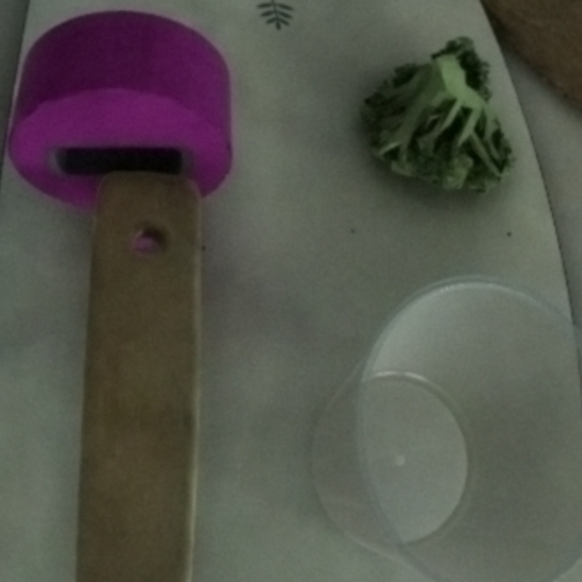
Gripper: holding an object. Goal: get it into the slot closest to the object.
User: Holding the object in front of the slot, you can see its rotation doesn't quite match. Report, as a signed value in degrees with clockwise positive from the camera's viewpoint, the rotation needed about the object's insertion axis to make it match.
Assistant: -7 degrees

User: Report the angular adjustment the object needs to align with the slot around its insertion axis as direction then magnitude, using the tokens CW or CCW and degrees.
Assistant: CCW 7

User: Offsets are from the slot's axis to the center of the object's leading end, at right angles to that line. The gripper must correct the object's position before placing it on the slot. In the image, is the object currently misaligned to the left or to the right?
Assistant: To the right

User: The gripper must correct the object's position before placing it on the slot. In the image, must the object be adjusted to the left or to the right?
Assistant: To the left

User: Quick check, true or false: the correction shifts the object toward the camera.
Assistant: True

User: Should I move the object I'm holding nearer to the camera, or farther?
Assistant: I should move it nearer.

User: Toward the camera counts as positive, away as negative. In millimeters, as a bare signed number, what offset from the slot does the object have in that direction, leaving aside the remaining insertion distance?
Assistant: -3.4
